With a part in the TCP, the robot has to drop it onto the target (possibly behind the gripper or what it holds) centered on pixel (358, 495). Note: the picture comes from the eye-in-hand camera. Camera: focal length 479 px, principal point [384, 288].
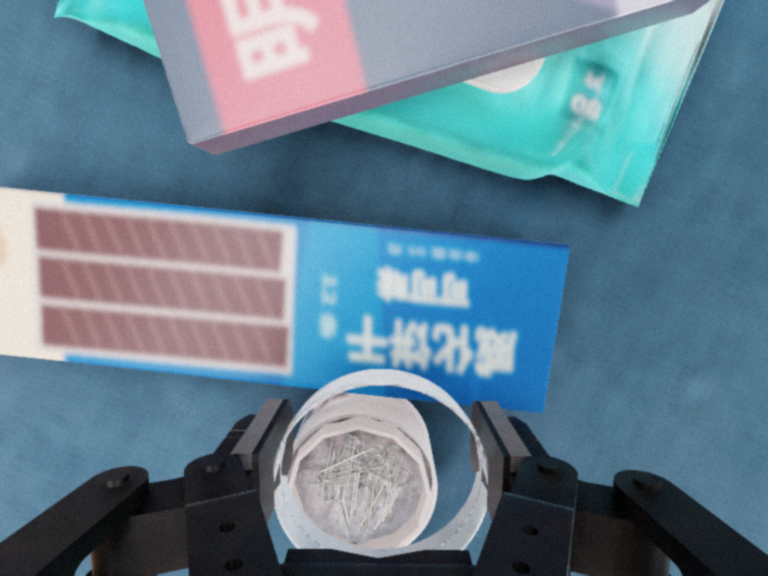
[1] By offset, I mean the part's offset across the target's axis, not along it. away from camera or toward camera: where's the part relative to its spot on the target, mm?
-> toward camera, 25.0 mm
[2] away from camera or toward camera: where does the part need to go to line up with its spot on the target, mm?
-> away from camera, 25.0 mm
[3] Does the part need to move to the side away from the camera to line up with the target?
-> Yes
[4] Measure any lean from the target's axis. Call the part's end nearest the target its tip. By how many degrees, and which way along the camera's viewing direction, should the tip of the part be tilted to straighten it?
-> 2.0° away from the camera
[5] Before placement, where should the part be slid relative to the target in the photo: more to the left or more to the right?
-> It should be slid more to the left.
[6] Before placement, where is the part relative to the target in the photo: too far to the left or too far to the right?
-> It's too far to the right.
